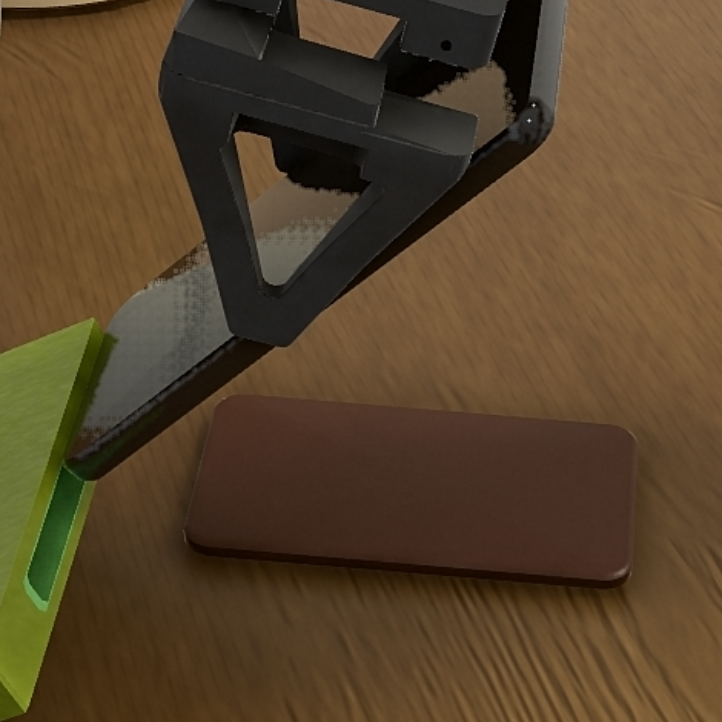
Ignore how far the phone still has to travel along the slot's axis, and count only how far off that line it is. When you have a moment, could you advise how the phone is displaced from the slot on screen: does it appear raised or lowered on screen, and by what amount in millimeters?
Raised, 19.2 mm
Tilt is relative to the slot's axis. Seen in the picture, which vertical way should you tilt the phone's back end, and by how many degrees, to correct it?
Down, 14.1°
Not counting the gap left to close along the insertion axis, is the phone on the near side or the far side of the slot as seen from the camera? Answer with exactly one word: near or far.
far
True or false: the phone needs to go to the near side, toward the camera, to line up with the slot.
True
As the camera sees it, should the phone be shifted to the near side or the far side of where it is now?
the near side
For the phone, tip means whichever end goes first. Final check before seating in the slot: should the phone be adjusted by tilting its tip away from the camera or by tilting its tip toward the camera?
It should be adjusted by tilting its tip 7.0° toward the camera.
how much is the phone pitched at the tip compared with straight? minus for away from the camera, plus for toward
-7.0°
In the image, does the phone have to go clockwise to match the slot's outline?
No.
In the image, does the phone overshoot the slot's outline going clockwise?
Yes.
